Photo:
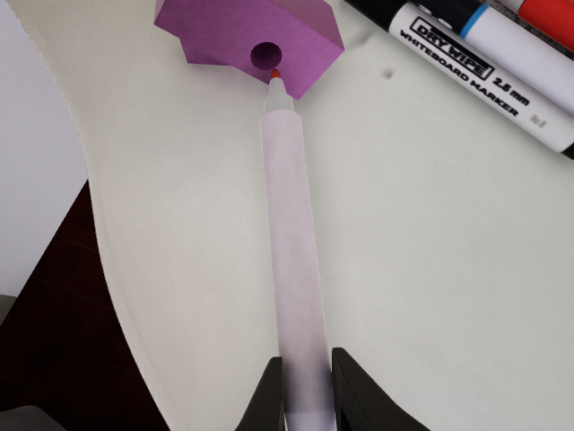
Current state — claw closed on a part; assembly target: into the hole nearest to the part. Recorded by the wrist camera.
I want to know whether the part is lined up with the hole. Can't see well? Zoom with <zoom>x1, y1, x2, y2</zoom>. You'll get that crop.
<zoom>200, 0, 370, 170</zoom>
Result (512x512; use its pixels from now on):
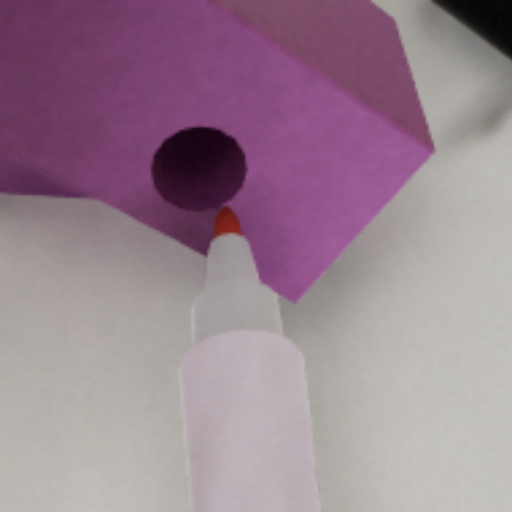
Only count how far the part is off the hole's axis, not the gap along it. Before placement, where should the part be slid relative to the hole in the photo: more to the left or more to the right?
It should be slid more to the left.
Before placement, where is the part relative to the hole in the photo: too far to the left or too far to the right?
It's too far to the right.
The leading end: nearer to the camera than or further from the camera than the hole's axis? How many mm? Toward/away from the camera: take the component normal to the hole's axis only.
4.1 mm further
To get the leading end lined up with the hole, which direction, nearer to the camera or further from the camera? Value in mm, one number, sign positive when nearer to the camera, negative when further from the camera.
+4.1
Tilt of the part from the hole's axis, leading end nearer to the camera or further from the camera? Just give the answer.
nearer
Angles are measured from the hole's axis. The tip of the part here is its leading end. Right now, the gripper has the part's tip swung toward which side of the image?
Right
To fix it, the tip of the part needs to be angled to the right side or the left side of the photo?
It needs to be angled to the left side.
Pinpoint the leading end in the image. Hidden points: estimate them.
[225, 208]
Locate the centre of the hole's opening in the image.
[199, 170]
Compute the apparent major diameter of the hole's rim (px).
96
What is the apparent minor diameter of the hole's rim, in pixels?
84
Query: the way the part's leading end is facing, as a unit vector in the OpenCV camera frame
[-0.09, -0.93, 0.34]
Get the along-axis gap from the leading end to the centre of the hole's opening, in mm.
2.6
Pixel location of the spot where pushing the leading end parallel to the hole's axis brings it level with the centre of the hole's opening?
[223, 195]
